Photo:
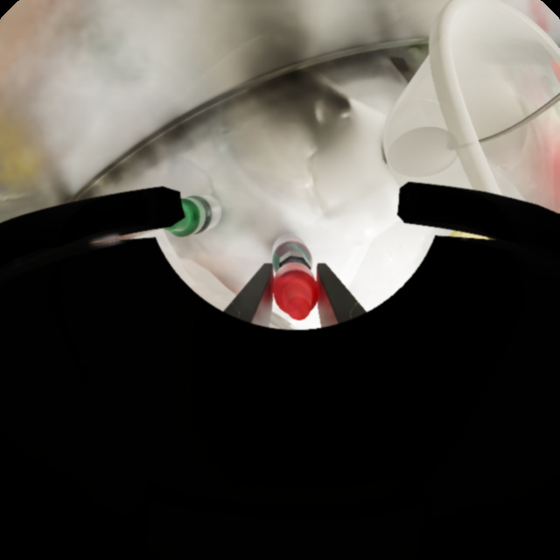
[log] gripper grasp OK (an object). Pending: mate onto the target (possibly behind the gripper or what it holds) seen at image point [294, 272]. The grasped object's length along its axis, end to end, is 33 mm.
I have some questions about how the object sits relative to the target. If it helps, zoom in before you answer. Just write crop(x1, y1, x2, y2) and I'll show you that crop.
crop(230, 230, 330, 330)
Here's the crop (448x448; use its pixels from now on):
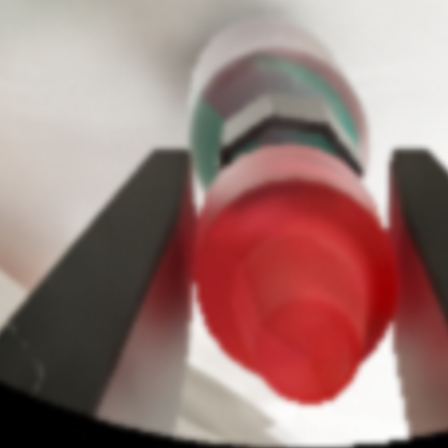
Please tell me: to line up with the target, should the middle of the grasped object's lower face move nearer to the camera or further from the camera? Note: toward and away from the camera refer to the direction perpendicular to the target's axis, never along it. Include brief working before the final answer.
Leading end at (289, 239), target at (287, 188)
Gap along the axis ≈ 2.2 mm
Pushed straight on, it lands at (289, 233)
Its miss has a component of 44.2 px further from the camera
Scale that way ≈ 8.68 px/mm
Offset = 44.2 / 8.68 = 5.1 mm
So: Nearer
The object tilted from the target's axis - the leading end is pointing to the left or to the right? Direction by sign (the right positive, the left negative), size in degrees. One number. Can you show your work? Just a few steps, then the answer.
Leading end at (289, 239)
30 mm back along its center line: (293, 341)
If it were straight, that would be at (299, 347)
The difference has a component of 5.7 px to the left
At about 11.73 px/mm, that's 5.7 / 11.73 = 0.5 mm
Its rear end leans asin(0.5 / 30) = 1° that way, so its leading end points to the right
So: 1
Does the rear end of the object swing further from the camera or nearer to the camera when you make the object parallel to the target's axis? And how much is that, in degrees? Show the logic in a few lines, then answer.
If it were straight, the object would be seen about 18° from end-on
It's seen about 17° from end-on
Its rear end leans 18 - 17 = 1° nearer to the camera, so its leading end points further from the camera
So: 1 degree further
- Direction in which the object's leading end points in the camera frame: [0.04, -0.28, 0.96]
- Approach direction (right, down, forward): [0.02, -0.29, 0.96]
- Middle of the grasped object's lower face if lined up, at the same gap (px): (287, 194)
